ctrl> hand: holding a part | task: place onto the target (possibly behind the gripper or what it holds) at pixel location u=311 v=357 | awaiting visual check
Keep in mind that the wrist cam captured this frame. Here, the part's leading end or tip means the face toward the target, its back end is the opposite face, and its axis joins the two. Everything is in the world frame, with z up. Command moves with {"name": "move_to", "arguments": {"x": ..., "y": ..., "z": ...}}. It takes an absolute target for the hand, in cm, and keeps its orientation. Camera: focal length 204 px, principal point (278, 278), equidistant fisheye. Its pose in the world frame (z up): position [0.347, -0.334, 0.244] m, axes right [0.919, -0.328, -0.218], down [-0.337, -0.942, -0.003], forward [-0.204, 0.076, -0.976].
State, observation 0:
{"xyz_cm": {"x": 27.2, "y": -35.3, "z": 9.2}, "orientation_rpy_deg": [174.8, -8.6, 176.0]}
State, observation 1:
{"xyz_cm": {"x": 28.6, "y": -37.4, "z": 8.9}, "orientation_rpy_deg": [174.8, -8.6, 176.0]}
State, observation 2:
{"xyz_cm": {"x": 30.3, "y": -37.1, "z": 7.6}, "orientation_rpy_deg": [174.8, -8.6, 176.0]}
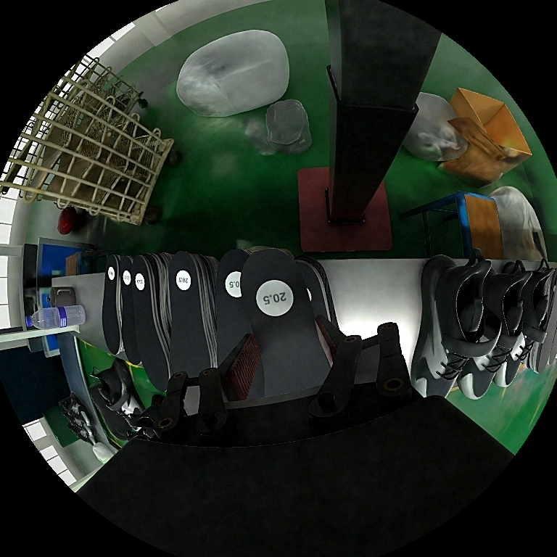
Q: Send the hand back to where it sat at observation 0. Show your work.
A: Now at {"x": 30.3, "y": -37.1, "z": 7.6}
Move by {"x": -3.1, "y": 1.8, "z": 1.6}
x: 30.3 - 3.1 = 27.2
y: -37.1 + 1.8 = -35.3
z: 7.6 + 1.6 = 9.2
Answer: {"name": "move_to", "arguments": {"x": 27.2, "y": -35.3, "z": 9.2}}
